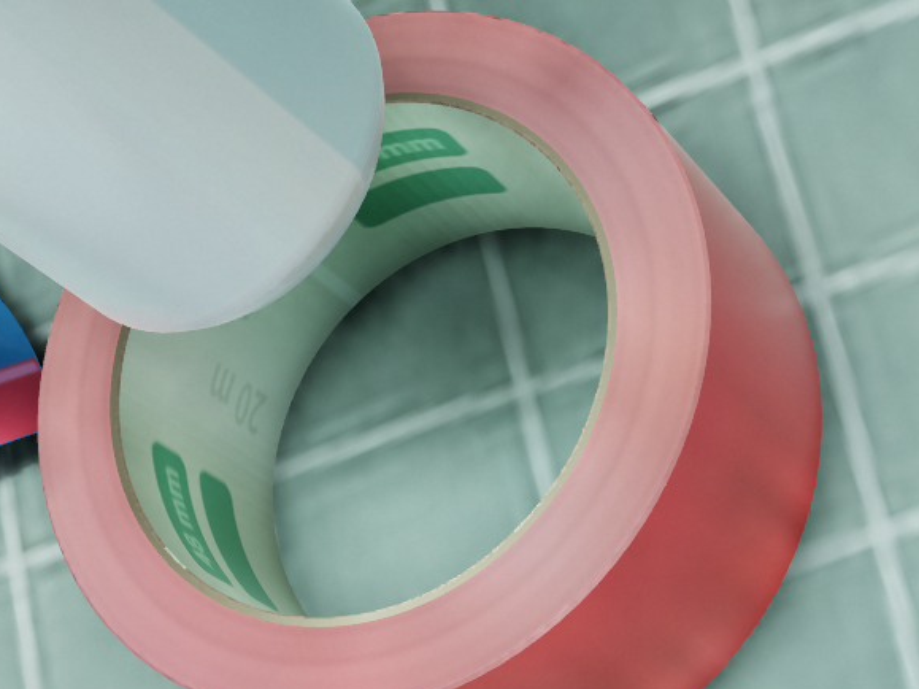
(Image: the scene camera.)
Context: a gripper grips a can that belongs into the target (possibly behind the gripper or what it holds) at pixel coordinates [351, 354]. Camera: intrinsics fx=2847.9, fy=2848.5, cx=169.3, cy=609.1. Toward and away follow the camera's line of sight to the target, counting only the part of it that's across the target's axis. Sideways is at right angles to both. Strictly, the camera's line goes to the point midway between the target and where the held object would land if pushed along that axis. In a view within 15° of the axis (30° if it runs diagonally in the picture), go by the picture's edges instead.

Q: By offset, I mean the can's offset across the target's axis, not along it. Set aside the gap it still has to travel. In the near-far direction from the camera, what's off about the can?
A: It's too far from the camera.
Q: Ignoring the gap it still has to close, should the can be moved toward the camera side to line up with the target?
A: Yes
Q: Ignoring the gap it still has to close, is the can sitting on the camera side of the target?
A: No
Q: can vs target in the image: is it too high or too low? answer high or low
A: high
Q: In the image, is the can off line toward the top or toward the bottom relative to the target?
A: Toward the top
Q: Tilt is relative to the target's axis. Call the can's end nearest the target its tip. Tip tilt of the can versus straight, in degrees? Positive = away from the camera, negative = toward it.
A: -14°
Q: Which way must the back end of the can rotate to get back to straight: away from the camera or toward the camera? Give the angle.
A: Toward the camera, 14°
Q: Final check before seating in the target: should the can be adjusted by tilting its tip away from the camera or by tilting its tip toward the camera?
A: It should be adjusted by tilting its tip 14° away from the camera.
